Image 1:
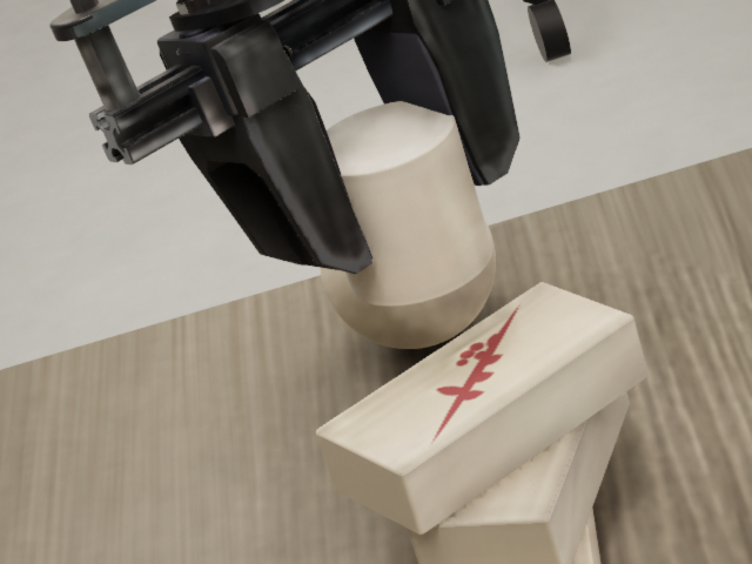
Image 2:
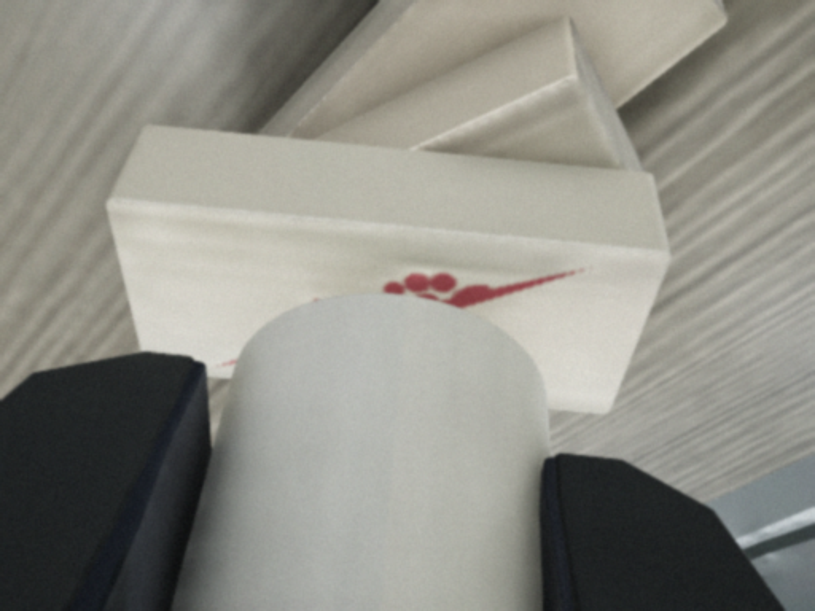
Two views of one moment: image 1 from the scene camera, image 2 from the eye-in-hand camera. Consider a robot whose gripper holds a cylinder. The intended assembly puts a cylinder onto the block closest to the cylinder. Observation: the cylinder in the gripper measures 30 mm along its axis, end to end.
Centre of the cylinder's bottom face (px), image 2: [389, 402]
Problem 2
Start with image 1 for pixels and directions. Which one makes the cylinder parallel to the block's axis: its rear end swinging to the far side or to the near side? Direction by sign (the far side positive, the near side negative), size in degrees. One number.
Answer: 0
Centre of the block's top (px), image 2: [382, 320]
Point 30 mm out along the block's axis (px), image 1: [435, 243]
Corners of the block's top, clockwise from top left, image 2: [101, 200], [675, 255], [610, 417], [143, 373]
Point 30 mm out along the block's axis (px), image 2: [354, 551]
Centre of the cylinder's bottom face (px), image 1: [421, 267]
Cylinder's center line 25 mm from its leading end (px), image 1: [387, 157]
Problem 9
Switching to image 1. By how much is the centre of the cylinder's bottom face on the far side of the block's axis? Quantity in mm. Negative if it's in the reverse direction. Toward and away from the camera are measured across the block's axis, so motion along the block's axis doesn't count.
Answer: 10.3
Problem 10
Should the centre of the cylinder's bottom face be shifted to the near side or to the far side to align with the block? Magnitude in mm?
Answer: Near side, 10.3 mm
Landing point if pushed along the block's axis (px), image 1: [447, 353]
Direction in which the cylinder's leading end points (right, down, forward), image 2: [0.06, -0.71, 0.70]
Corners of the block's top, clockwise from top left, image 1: [312, 430], [541, 279], [636, 314], [401, 474]
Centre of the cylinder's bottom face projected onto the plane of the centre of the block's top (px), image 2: [404, 254]
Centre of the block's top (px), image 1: [474, 372]
